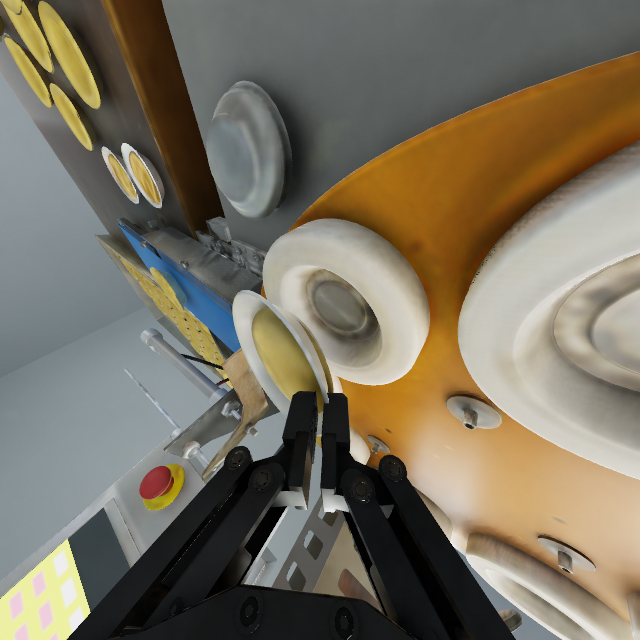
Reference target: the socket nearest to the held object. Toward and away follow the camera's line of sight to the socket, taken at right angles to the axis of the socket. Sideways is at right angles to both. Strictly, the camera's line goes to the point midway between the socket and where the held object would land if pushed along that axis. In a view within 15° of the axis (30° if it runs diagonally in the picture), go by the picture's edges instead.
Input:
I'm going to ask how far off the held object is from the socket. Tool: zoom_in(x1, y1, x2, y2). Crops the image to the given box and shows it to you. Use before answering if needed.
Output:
zoom_in(190, 190, 440, 440)
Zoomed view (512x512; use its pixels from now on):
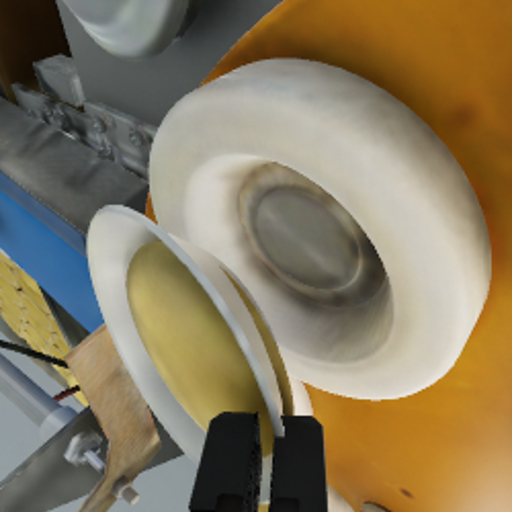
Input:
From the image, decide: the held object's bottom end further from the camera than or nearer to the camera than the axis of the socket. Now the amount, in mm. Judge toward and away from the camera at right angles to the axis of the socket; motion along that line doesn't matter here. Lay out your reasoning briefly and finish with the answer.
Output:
Leading end at (218, 331), socket at (277, 271)
Gap along the axis ≈ 26.5 mm
Pushed straight in, it lands at (279, 271)
Its miss has a component of 1.5 px nearer to the camera
Scale that way ≈ 2.03 px/mm
Offset = 1.5 / 2.03 = 0.7 mm
Final answer: nearer, 0.7 mm
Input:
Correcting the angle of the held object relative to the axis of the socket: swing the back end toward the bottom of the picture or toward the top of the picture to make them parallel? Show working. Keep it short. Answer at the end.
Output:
Leading end at (218, 331)
10 mm back along its center line: (185, 351)
If it were straight, that would be at (190, 358)
The difference has a component of 8.4 px toward the top of the picture
At about 4.2 px/mm, that's 8.4 / 4.2 = 2.0 mm
Its back end leans asin(2.0 / 10) = 12° that way, so its leading end points toward the bottom of the picture
Final answer: down
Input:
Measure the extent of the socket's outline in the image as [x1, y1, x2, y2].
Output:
[188, 155, 392, 363]
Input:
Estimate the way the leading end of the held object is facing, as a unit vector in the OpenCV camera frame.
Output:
[0.72, -0.40, 0.57]
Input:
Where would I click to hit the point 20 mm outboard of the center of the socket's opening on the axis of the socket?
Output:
(232, 314)
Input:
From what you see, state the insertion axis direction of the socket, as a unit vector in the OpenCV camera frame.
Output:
[0.60, -0.56, 0.57]
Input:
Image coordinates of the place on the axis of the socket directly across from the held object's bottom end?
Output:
(216, 330)
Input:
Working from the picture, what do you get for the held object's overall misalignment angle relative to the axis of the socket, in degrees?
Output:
12 deg
